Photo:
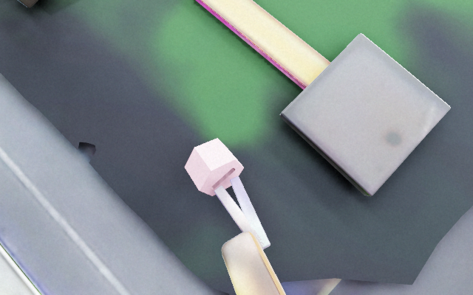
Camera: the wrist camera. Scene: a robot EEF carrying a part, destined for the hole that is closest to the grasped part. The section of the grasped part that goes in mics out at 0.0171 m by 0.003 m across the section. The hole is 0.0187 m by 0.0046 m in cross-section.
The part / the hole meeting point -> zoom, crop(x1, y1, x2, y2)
crop(200, 160, 330, 290)
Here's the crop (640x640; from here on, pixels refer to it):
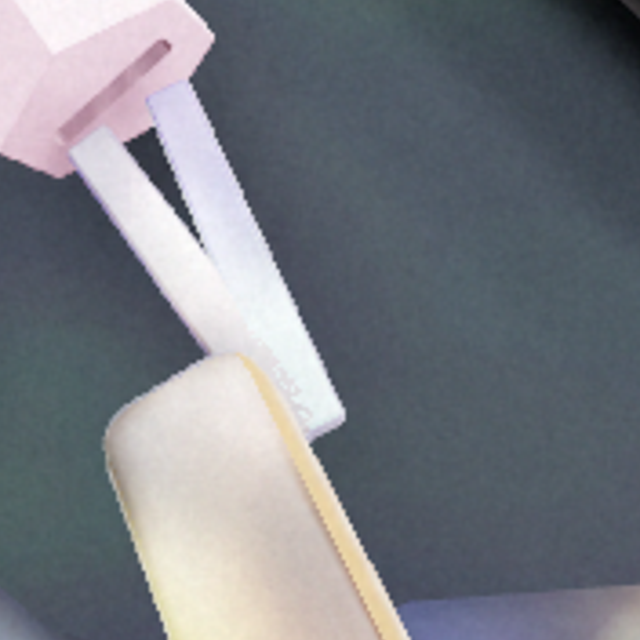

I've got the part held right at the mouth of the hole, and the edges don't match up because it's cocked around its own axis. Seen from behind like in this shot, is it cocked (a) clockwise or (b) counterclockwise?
a

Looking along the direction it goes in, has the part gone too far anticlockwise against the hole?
No

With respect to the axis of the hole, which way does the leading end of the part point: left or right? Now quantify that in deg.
8° right

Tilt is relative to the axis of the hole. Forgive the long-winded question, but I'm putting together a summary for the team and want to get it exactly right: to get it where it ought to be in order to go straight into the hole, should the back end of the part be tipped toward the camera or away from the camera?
Away

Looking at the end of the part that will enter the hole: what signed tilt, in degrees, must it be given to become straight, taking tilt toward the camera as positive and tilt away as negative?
9°
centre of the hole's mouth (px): (112, 92)
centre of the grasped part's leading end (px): (127, 112)
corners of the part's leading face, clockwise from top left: (61, 141), (184, 72), (190, 85), (70, 152)
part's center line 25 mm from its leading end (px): (213, 289)
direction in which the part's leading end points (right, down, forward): [-0.40, -0.61, 0.68]
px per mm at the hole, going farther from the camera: 3.8
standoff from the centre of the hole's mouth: 3 mm
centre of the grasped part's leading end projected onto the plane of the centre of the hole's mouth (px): (112, 93)
